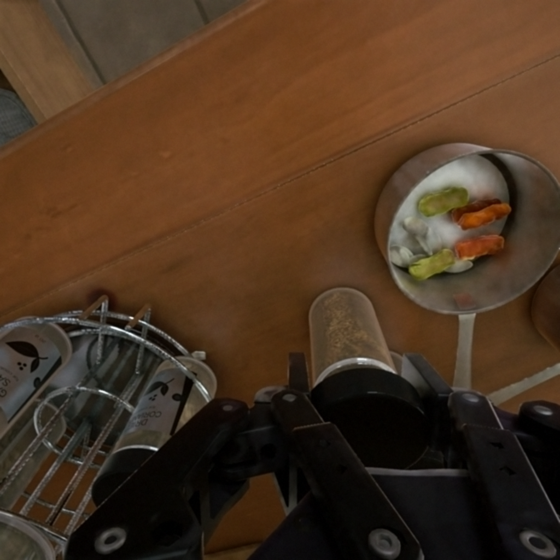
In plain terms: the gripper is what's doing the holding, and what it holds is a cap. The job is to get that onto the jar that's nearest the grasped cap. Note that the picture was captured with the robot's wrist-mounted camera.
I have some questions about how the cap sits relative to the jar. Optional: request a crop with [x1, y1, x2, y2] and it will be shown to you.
[210, 200, 500, 490]
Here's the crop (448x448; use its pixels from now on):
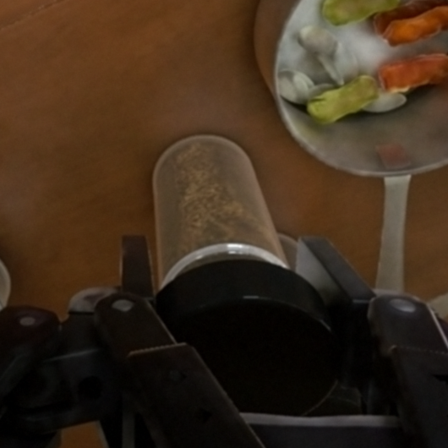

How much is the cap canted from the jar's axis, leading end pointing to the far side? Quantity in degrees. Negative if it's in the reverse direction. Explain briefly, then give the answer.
Leading end at (234, 328)
10 mm back along its center line: (240, 361)
If it were straight, that would be at (241, 360)
The difference has a component of 1.3 px to the far side
At about 3.16 px/mm, that's 1.3 / 3.16 = 0.4 mm
Its tail end leans asin(0.4 / 10) = 2° that way, so its leading end points to the near side
Final answer: -2

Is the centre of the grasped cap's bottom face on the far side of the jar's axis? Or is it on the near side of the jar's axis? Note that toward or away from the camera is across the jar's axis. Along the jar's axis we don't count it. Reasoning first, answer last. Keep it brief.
Leading end at (234, 328), jar at (228, 303)
Gap along the axis ≈ 33.3 mm
Pushed straight on, it lands at (217, 244)
Its miss has a component of 59.9 px to the near side
Scale that way ≈ 2.59 px/mm
Offset = 59.9 / 2.59 = 23.1 mm
Final answer: near side

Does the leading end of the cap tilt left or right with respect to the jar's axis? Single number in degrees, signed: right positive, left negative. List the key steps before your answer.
Leading end at (234, 328)
10 mm back along its center line: (240, 361)
If it were straight, that would be at (241, 360)
The difference has a component of 0.7 px left
At about 4.38 px/mm, that's 0.7 / 4.38 = 0.2 mm
Its tail end leans asin(0.2 / 10) = 1° that way, so its leading end points right
Final answer: 1

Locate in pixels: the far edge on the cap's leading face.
(246, 387)

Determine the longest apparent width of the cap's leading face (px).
184

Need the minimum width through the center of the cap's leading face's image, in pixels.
130

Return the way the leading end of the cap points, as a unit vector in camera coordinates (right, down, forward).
[0.04, -0.47, 0.88]

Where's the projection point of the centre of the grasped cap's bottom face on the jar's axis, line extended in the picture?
(246, 393)
